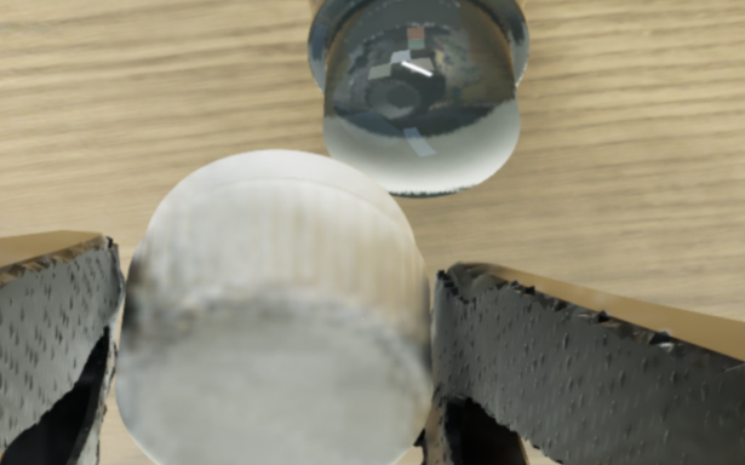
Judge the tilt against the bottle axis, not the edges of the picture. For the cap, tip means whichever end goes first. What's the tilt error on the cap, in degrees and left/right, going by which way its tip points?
2° left
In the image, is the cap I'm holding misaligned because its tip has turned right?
No
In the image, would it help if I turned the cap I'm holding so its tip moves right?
Yes
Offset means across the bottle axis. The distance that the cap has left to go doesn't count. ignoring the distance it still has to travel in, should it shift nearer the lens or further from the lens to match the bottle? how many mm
further from the lens, 1.0 mm
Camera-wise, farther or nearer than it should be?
Nearer
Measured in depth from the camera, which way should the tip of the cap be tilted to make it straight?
Toward the camera
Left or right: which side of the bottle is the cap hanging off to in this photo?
left
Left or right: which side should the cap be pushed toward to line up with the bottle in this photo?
right
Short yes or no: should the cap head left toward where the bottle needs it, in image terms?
No
